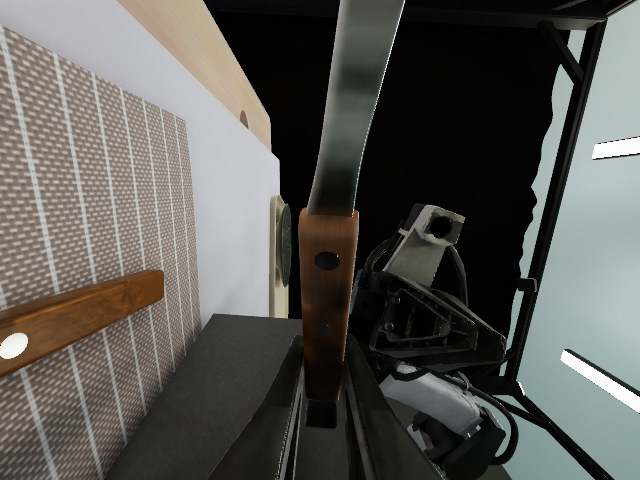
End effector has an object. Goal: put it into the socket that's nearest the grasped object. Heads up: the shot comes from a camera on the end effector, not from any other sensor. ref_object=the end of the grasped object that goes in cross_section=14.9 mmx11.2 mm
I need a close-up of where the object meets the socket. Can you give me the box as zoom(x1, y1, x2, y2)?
zoom(220, 300, 380, 460)
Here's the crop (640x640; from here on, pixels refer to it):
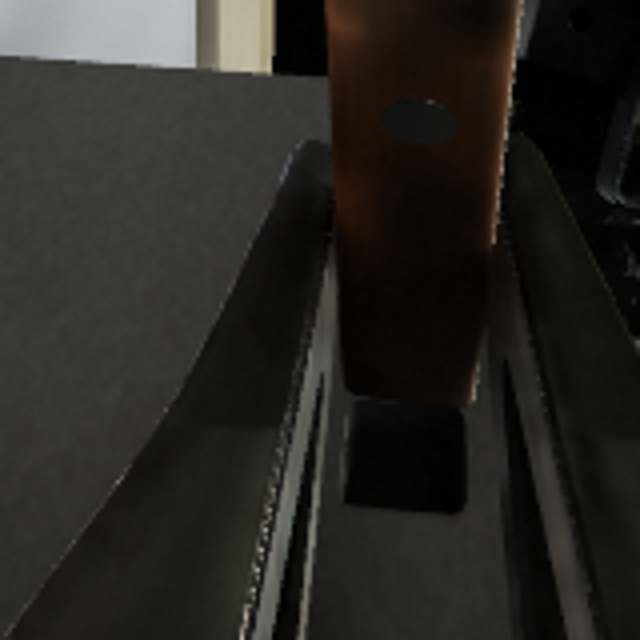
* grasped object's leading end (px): (411, 356)
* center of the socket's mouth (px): (404, 454)
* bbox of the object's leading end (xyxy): [345, 301, 472, 416]
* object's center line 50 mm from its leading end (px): (427, 127)
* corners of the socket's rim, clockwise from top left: (347, 398), (466, 408), (466, 516), (336, 504)
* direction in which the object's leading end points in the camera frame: [-0.02, 0.78, 0.62]
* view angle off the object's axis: 19°
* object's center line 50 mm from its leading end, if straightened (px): (430, 26)
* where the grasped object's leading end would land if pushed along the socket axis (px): (405, 448)
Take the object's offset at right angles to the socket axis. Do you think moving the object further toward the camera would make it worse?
No
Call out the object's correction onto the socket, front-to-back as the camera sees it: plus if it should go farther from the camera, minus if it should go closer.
-0.7 mm
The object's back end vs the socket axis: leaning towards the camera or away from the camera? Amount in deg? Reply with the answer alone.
towards, 12°
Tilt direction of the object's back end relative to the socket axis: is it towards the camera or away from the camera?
towards
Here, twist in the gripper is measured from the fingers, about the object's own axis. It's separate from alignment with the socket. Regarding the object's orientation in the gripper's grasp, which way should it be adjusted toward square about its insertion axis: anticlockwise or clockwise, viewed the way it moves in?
Anticlockwise
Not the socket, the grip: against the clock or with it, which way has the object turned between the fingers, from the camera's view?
with
